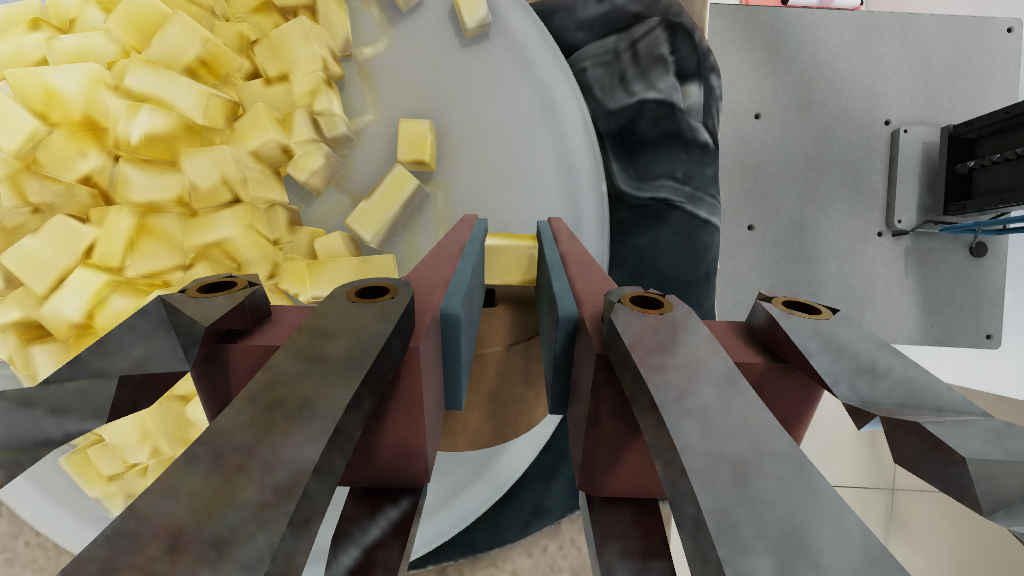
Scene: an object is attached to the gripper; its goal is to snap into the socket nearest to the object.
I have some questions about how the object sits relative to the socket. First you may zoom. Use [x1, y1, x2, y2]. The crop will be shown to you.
[350, 170, 630, 450]
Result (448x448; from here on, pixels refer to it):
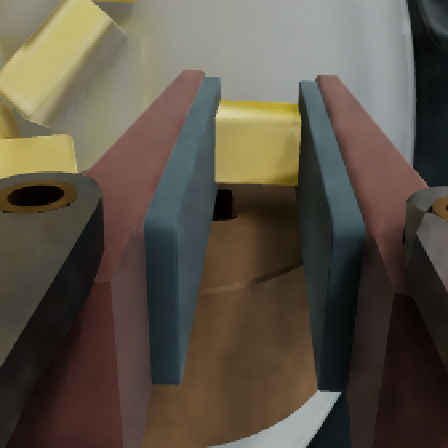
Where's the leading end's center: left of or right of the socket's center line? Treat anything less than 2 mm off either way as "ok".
Right
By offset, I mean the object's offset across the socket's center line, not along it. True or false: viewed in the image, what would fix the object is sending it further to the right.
False
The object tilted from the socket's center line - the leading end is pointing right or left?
Left
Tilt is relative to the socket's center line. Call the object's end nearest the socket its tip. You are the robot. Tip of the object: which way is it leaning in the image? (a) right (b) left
b
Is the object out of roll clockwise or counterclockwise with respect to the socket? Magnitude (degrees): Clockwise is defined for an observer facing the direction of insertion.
0 deg
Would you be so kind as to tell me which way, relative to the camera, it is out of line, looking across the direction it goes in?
Toward the camera
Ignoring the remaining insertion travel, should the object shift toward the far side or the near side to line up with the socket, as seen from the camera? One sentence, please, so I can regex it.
It should shift toward the far side.
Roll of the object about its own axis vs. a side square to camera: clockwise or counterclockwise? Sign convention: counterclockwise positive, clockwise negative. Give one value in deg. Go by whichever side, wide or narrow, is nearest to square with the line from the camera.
7
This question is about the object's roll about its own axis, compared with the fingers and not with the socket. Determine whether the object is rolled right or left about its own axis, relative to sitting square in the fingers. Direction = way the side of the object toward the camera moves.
Right
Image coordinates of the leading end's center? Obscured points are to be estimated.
(251, 172)
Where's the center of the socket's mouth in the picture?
(179, 206)
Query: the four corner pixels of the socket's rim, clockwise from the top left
(127, 194), (231, 189), (237, 219), (120, 225)
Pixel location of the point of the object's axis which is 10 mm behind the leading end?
(255, 119)
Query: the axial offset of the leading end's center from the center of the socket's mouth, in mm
8.4 mm
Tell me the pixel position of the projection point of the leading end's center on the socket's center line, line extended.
(177, 165)
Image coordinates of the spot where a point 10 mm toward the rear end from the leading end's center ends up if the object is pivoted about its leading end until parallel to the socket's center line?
(250, 119)
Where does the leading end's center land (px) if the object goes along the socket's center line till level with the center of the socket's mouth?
(251, 214)
